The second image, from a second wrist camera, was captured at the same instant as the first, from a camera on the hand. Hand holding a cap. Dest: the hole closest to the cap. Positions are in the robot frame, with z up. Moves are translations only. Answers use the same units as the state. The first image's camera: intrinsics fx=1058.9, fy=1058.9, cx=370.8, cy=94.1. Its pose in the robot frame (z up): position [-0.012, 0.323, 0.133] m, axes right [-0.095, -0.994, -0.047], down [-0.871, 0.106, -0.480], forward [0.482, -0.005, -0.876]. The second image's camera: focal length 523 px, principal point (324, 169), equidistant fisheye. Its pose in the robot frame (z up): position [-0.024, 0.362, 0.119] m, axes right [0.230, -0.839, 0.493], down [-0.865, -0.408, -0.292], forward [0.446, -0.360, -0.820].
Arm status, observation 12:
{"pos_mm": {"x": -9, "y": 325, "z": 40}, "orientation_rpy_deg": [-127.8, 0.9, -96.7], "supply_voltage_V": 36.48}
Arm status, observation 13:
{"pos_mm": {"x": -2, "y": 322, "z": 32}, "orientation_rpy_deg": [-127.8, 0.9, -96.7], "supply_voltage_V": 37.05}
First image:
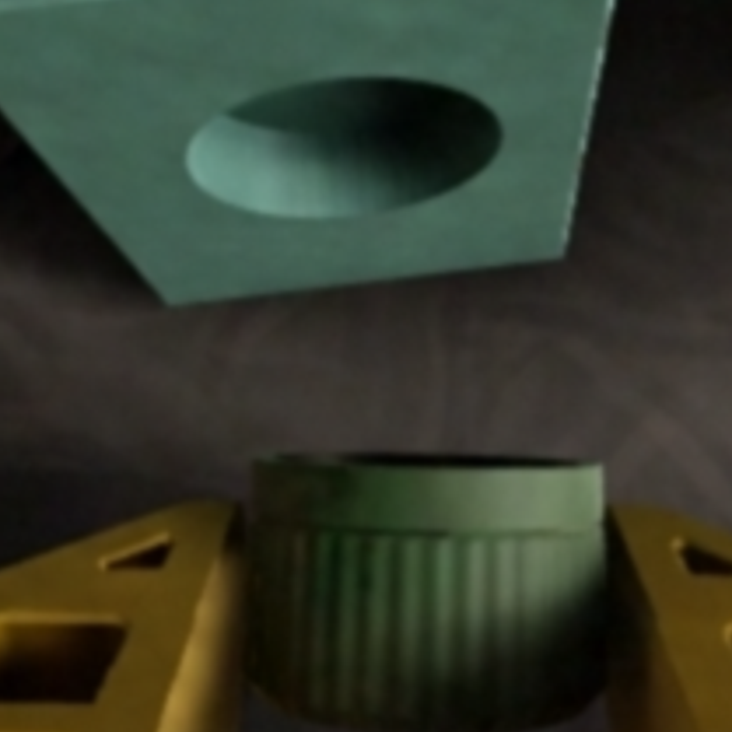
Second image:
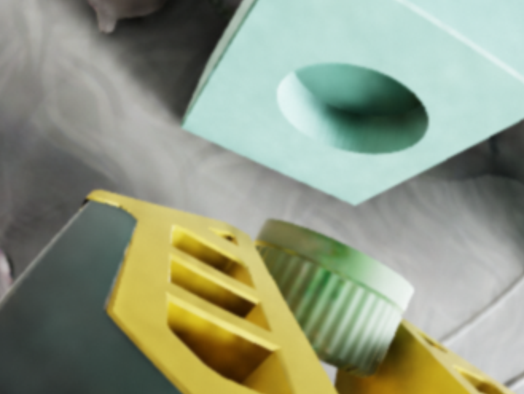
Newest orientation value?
[-127.8, 0.9, -96.7]
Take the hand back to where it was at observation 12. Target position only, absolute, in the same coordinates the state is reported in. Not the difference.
{"x": -9, "y": 325, "z": 40}
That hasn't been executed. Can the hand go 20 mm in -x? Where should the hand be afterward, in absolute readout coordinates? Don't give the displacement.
{"x": -22, "y": 322, "z": 32}
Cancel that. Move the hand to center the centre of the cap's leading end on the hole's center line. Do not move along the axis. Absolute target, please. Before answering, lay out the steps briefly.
Now at {"x": -2, "y": 322, "z": 32}
Move by {"x": 0, "y": 4, "z": 0}
x: -2 + 0 = -2
y: 322 + 4 = 326
z: 32 + 0 = 32
=> {"x": -2, "y": 326, "z": 32}
